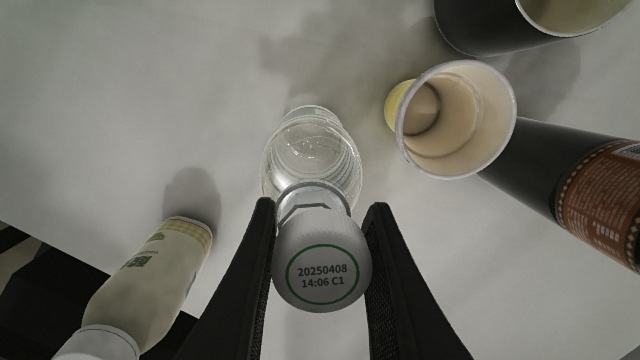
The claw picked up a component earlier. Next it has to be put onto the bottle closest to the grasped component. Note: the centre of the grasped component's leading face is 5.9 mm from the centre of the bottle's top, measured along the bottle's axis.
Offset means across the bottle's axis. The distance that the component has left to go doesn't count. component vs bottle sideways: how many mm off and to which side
3 mm, right
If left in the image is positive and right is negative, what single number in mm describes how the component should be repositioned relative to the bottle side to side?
+3 mm
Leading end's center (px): (320, 248)
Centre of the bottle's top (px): (312, 234)
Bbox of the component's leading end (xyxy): [274, 207, 365, 285]
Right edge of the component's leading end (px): (365, 245)
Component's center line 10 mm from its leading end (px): (321, 266)
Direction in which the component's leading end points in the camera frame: [-0.05, -0.35, 0.93]
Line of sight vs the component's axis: 34 deg
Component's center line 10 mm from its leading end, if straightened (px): (321, 266)
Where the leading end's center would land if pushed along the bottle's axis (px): (319, 239)
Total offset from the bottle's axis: 3 mm
